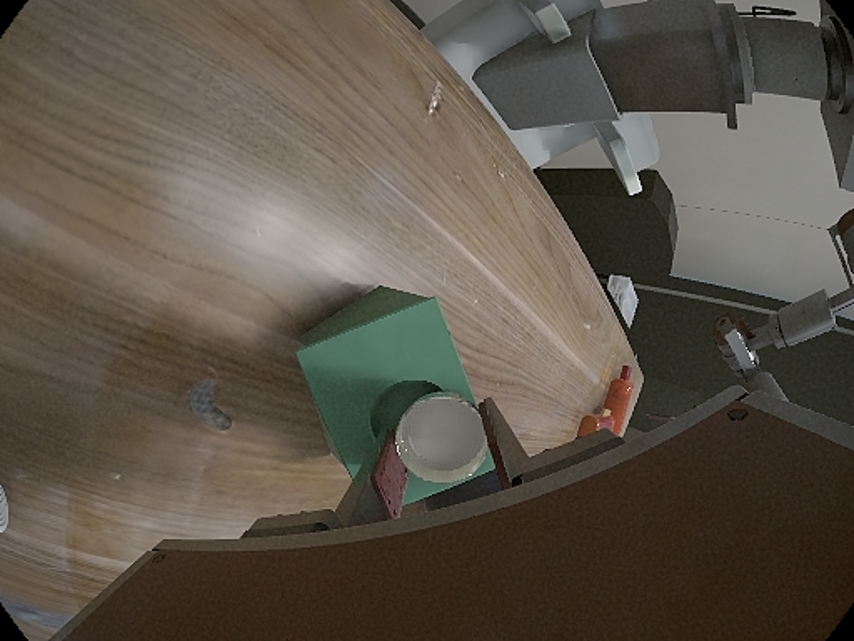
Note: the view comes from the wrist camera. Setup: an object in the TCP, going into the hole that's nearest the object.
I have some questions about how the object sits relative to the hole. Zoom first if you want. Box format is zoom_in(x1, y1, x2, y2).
zoom_in(310, 320, 530, 540)
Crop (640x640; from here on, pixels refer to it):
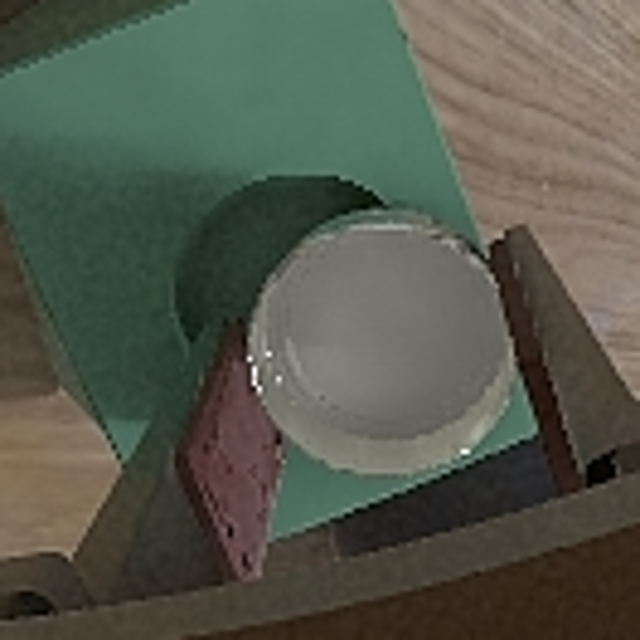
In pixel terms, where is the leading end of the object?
x=386, y=327
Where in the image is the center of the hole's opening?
x=301, y=301
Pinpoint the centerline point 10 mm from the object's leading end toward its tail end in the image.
x=383, y=347
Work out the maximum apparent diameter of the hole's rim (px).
259 px
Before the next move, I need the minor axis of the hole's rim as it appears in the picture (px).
244 px
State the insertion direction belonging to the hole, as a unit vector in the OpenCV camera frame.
[-0.11, -0.02, 0.99]
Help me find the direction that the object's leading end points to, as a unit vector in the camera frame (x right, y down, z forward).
[0.09, 0.02, 1.00]
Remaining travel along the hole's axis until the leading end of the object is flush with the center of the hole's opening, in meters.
0.005 m
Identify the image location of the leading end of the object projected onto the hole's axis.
x=303, y=311
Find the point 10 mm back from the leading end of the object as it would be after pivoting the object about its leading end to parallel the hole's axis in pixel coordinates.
x=397, y=349
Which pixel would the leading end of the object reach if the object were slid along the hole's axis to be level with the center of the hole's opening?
x=381, y=317
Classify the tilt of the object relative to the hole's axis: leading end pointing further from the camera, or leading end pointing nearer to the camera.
Further
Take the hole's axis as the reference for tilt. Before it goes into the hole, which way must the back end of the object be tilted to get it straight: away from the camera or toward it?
The back end must be tilted 6° away from the camera.
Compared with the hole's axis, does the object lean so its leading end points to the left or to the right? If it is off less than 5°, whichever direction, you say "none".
Right
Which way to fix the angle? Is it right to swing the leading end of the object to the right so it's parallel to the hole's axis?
No
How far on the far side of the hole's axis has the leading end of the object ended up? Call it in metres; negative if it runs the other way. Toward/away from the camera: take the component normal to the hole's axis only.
+0.007
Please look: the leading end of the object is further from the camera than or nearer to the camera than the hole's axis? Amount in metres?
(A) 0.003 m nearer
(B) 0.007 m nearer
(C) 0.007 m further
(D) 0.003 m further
C
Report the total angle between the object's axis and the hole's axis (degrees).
12°
